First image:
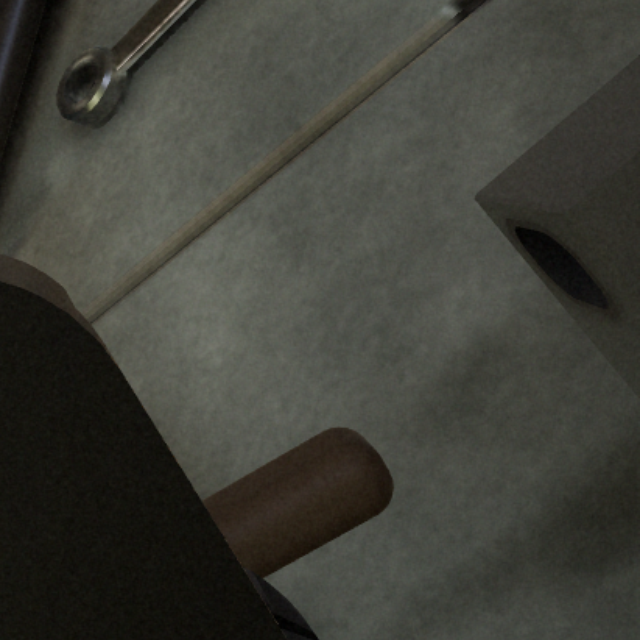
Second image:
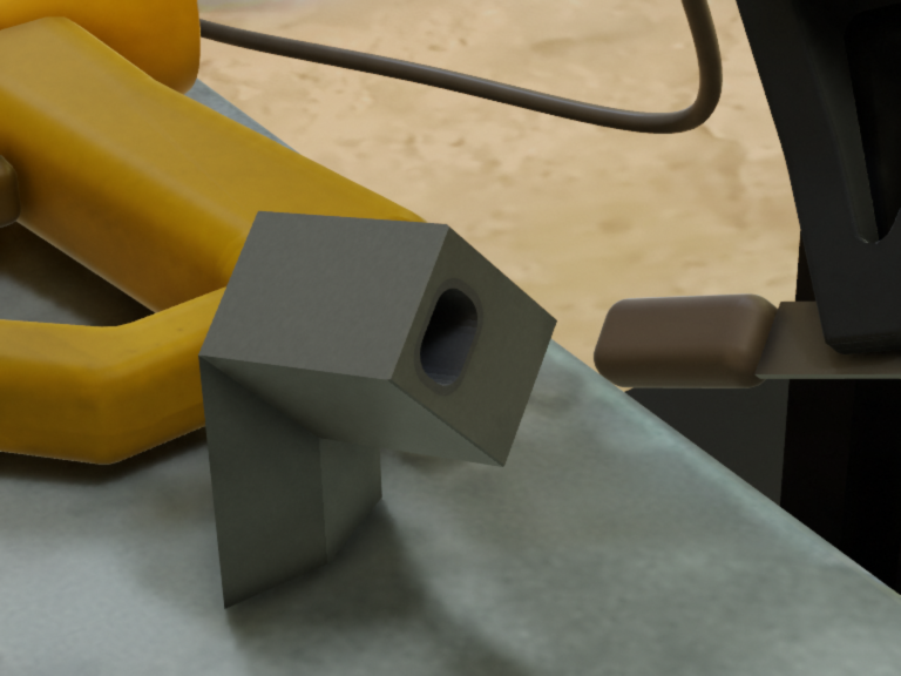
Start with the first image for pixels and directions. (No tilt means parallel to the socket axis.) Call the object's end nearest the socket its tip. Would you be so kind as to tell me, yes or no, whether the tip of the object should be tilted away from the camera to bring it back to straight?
No
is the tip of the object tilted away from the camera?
yes
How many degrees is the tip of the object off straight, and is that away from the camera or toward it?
5°, away from the camera
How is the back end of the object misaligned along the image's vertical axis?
Tilted up
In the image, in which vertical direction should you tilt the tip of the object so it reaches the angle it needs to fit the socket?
Up
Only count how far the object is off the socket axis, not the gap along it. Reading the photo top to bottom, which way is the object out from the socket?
Toward the bottom
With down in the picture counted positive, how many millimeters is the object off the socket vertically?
4 mm
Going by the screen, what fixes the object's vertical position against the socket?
Bring it higher
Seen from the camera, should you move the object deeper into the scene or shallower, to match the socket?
Deeper
